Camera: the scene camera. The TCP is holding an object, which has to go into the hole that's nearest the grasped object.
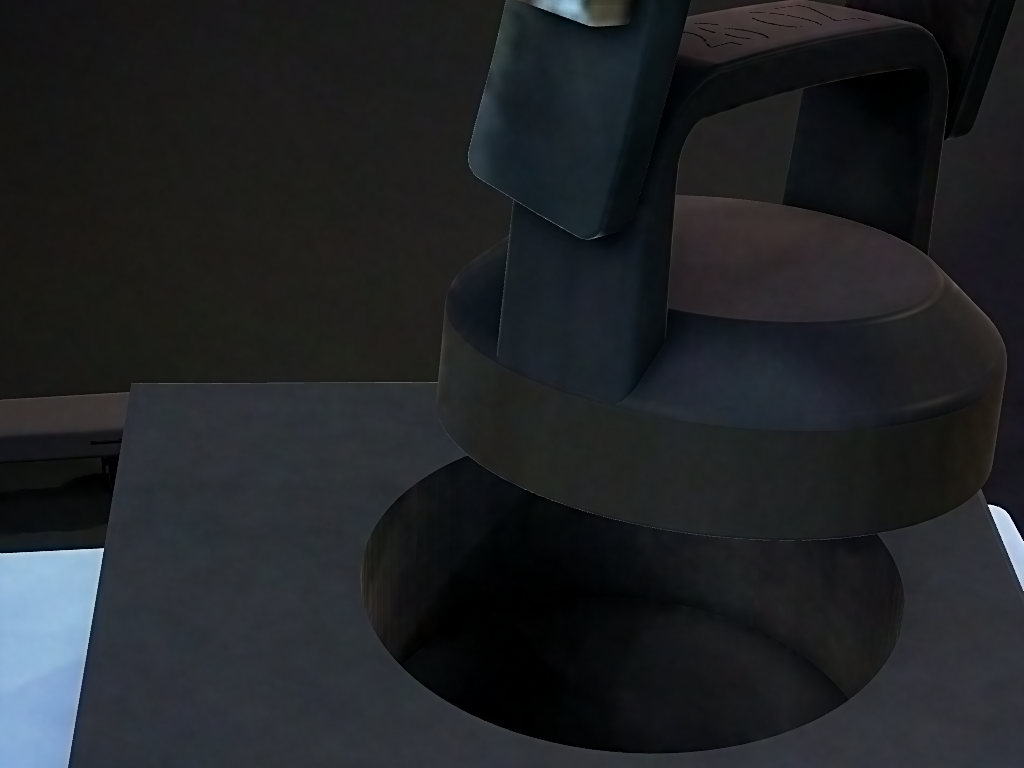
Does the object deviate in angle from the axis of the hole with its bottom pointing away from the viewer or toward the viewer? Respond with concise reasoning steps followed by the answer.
Bottom at (712, 425)
50 mm back along its center line: (753, 67)
If it were straight, that would be at (741, 89)
The difference has a component of 29.7 px away from the viewer
At about 3.14 px/mm, that's 29.7 / 3.14 = 9.5 mm
Its back end leans asin(9.5 / 50) = 11° that way, so its bottom points toward the viewer
So: Toward
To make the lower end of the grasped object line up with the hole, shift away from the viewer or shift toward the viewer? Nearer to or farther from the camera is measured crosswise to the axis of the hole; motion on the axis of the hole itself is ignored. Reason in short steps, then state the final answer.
Bottom at (712, 425), hole at (631, 575)
Gap along the axis ≈ 31.3 mm
Pushed straight in, it lands at (695, 608)
Its miss has a component of 27.3 px toward the viewer
Scale that way ≈ 4.08 px/mm
Offset = 27.3 / 4.08 = 6.7 mm
So: Away
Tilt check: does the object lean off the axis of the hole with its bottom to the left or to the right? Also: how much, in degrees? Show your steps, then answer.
Bottom at (712, 425)
50 mm back along its center line: (753, 67)
If it were straight, that would be at (741, 89)
The difference has a component of 11.2 px to the right
At about 7.87 px/mm, that's 11.2 / 7.87 = 1.4 mm
Its back end leans asin(1.4 / 50) = 2° that way, so its bottom points to the left
So: 2° left
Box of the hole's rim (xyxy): [360, 430, 903, 753]
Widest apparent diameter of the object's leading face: 558 px
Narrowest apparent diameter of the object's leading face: 201 px
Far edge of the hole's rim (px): (646, 431)
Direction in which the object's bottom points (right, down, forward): [-0.08, 0.93, 0.35]
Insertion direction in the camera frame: [-0.03, 0.85, 0.52]
